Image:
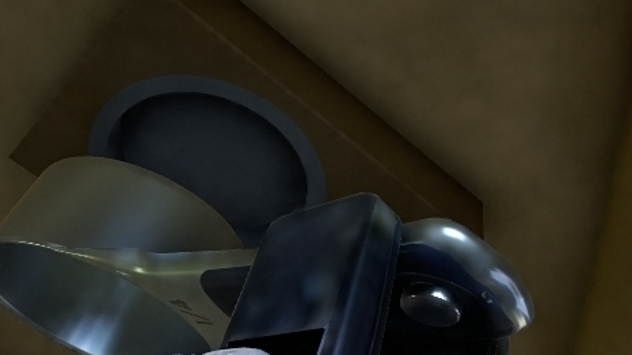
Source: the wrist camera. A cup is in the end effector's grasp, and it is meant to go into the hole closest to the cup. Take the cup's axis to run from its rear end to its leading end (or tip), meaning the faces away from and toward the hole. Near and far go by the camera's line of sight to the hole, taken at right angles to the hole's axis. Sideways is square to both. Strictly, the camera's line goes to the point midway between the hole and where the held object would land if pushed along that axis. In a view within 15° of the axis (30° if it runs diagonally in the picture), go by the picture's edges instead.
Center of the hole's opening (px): (205, 178)
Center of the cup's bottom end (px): (146, 225)
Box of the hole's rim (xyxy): [106, 91, 307, 251]
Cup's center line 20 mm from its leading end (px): (107, 297)
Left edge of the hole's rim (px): (109, 135)
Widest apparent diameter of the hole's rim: 209 px
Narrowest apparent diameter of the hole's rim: 150 px
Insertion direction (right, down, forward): [0.18, -0.59, 0.79]
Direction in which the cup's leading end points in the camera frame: [0.31, -0.73, 0.61]
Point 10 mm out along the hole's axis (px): (194, 202)
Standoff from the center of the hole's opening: 27 mm
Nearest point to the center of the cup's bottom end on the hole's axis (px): (174, 249)
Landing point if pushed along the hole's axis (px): (180, 156)
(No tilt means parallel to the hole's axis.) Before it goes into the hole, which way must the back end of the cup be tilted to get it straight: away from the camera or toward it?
The back end must be tilted 15° toward the camera.
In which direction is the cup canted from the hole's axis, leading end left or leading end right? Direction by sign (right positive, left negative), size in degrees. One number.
3
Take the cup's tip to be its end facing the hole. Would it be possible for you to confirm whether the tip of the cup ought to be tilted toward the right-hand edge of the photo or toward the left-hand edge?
It ought to be tilted toward the left-hand edge.
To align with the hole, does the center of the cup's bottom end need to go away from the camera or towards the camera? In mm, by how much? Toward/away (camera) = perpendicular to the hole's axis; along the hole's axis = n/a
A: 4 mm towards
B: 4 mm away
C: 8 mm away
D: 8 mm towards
B
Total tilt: 16°
